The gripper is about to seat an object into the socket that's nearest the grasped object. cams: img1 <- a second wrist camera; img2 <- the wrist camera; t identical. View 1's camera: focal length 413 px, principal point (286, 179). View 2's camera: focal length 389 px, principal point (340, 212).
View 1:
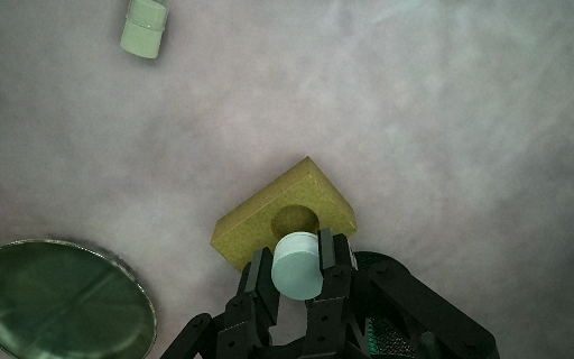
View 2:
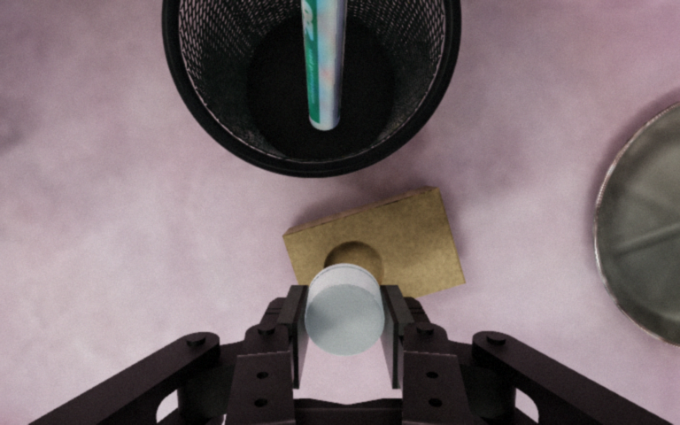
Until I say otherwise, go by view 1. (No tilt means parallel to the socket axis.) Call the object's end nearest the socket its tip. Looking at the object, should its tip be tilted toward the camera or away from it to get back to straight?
toward
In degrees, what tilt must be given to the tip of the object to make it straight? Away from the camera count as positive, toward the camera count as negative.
-7.4°
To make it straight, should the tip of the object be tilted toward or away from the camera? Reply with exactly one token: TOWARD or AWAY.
TOWARD
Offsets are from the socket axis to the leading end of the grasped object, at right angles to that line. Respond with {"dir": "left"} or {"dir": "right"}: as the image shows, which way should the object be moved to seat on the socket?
{"dir": "left"}
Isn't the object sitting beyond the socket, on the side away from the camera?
No
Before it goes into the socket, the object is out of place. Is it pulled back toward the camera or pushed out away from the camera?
Pulled back
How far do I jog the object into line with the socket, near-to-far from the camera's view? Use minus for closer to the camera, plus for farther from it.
+3.2 mm
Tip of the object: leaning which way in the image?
Right
